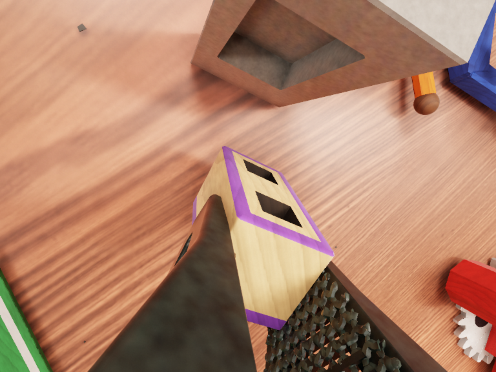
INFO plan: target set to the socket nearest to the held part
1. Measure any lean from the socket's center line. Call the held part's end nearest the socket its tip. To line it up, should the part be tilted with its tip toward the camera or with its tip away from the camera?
Tilt it 15° with its tip away from the camera.

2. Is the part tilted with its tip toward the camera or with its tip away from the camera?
It's tilted 15° with its tip toward the camera.

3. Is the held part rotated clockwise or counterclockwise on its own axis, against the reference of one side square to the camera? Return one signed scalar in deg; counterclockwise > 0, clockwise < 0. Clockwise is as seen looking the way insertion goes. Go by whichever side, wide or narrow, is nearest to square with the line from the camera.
-22

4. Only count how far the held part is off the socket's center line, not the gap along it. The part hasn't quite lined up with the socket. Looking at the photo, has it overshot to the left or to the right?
It has overshot to the right.

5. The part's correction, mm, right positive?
-15.6 mm

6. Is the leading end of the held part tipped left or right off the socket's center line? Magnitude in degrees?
Right, 7°

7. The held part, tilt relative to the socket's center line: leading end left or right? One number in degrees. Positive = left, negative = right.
-7
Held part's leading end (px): [267, 187]
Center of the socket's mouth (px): [274, 57]
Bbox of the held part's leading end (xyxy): [222, 144, 337, 255]
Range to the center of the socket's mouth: 11.8 cm
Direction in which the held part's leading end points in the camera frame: [0.47, -0.83, -0.30]

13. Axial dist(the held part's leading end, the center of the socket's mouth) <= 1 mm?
No
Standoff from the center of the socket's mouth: 43.4 mm
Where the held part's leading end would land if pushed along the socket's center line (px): [315, 73]
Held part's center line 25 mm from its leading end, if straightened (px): [241, 251]
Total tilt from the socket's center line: 16°
